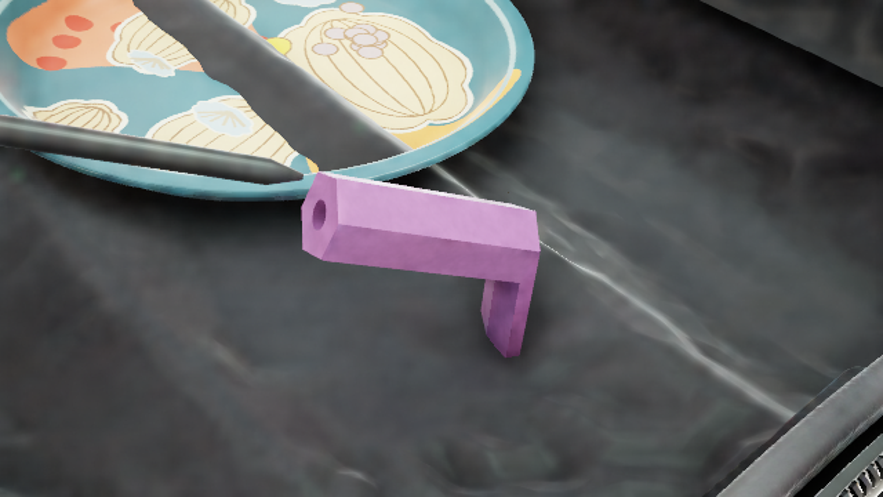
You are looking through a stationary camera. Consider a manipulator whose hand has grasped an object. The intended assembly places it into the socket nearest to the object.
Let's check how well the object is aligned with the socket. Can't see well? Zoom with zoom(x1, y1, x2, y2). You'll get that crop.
zoom(140, 70, 340, 270)
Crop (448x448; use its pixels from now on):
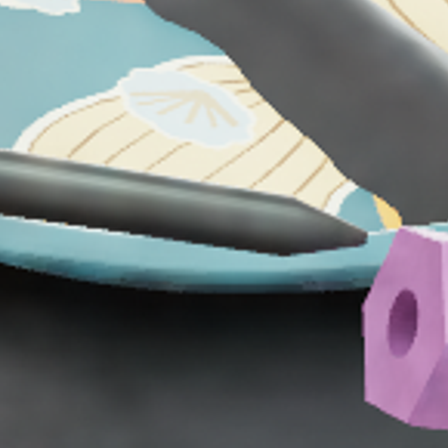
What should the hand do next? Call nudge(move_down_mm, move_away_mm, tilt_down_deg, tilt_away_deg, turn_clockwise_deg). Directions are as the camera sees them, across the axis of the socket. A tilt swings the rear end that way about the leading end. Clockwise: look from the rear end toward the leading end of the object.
nudge(6.9, -3.2, 0, -5, 0)
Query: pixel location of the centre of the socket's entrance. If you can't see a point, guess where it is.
(402, 323)
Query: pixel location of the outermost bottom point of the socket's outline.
(397, 358)
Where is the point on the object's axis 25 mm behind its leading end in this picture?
(74, 193)
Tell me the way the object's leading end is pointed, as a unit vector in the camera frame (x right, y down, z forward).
[0.88, 0.11, 0.46]
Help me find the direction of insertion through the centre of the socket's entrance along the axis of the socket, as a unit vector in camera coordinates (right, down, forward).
[0.84, 0.11, 0.53]
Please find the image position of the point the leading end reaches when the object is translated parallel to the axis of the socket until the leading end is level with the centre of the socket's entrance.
(399, 243)
